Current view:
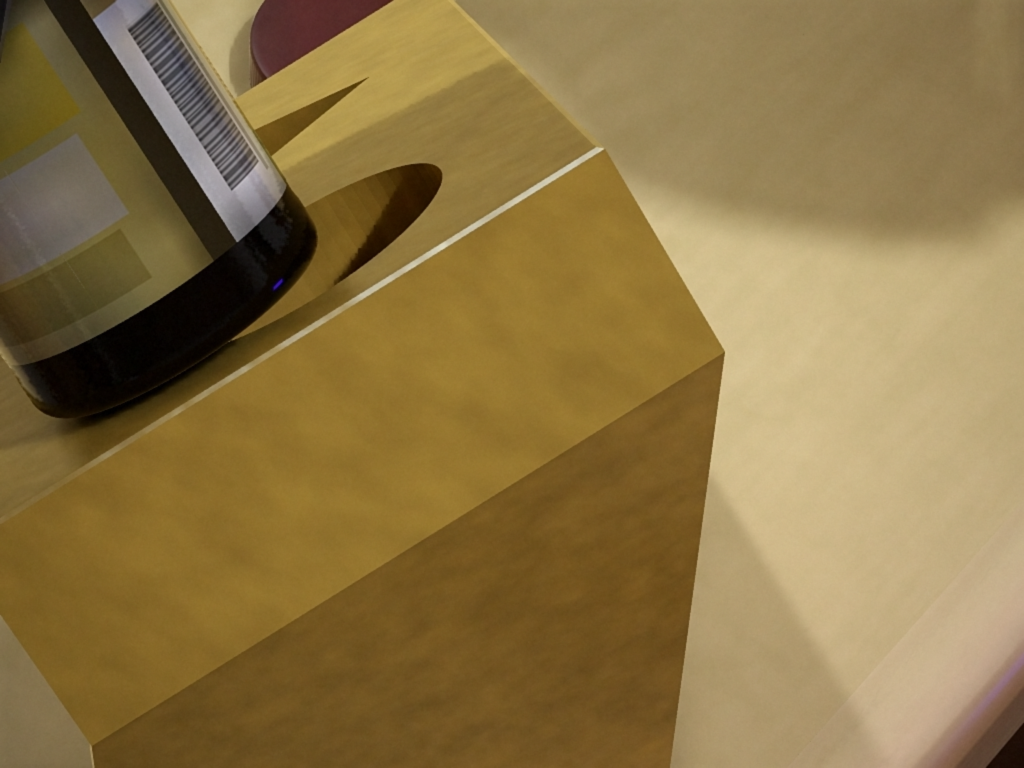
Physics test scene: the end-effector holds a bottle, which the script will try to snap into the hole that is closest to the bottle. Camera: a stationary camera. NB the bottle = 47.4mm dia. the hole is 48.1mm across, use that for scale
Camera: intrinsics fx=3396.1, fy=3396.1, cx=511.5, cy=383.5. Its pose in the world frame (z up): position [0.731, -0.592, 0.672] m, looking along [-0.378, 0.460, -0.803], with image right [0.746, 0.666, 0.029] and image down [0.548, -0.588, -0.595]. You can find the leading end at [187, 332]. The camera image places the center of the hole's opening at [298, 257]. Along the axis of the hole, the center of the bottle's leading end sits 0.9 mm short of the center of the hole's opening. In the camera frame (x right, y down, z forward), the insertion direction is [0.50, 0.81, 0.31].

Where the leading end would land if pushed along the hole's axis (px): [190, 337]
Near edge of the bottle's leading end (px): [203, 364]
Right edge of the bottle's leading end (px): [321, 245]
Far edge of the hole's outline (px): [274, 225]
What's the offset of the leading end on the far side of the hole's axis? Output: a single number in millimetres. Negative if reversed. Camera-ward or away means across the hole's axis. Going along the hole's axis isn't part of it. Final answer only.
-5.5
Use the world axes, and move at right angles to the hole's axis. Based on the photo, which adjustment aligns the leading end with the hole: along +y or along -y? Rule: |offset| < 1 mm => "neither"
+y
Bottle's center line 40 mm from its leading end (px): [31, 97]
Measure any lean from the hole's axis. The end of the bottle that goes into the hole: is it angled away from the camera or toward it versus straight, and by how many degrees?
Toward the camera, 2°
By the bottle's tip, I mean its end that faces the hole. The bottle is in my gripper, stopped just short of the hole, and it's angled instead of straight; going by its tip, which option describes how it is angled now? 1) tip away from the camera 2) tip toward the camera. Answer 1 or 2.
2
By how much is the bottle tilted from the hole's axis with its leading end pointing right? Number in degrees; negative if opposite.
0
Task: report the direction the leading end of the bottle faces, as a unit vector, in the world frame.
[0.72, -0.01, -0.69]
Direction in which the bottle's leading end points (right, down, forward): [0.51, 0.81, 0.28]
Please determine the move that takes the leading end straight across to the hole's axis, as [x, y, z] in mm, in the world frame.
[2.5, 19.7, 2.4]
